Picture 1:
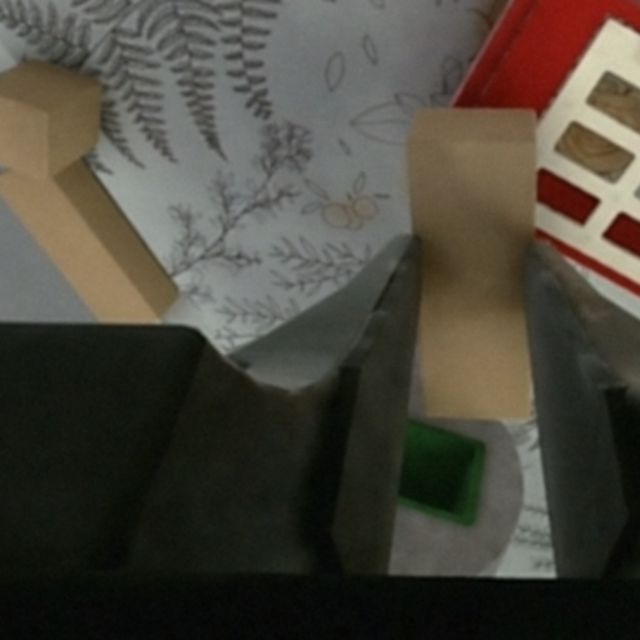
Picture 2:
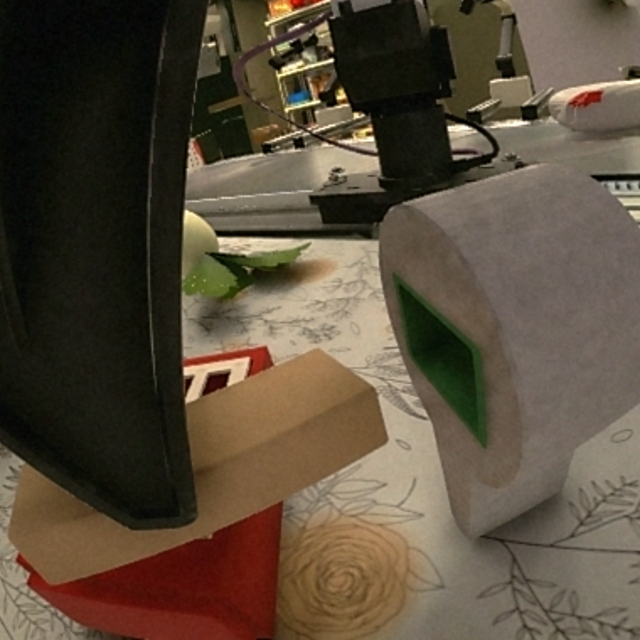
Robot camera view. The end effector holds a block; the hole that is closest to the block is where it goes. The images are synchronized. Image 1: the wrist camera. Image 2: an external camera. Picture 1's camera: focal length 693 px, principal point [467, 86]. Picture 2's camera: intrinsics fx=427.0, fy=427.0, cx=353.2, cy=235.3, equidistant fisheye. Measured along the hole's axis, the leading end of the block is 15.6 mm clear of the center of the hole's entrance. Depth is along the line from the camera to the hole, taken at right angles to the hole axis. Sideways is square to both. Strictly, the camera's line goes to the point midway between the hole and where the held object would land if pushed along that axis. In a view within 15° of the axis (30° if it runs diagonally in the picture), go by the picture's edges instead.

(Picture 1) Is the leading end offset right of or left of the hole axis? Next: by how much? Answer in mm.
Right, 10.6 mm
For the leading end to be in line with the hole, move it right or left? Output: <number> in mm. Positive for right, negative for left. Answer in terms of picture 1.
-10.6
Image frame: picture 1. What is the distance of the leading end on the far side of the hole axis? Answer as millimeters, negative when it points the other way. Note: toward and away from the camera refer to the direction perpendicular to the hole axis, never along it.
11.4
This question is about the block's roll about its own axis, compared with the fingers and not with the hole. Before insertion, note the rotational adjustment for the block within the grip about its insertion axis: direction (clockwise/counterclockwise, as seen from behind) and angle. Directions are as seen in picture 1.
Counterclockwise, 3.6°
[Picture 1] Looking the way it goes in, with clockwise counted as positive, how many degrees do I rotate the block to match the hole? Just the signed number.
+5.0
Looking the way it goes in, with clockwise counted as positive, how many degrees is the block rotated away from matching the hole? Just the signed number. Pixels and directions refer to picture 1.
-5.0
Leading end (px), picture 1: [478, 395]
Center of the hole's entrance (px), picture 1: [410, 460]
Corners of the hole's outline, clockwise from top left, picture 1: [362, 409], [475, 445], [463, 517], [337, 476]
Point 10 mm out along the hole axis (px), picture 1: [419, 432]
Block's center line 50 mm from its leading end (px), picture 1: [475, 226]
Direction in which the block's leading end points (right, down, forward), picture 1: [0.02, 0.91, 0.42]
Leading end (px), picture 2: [352, 391]
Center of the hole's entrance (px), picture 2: [435, 353]
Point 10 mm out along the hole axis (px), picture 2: [386, 373]
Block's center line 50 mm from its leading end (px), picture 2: [135, 487]
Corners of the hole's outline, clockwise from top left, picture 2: [397, 281], [472, 350], [479, 437], [411, 355]
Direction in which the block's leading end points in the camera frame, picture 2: [0.84, -0.31, 0.45]
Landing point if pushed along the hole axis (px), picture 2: [418, 366]
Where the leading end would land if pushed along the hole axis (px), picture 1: [463, 438]
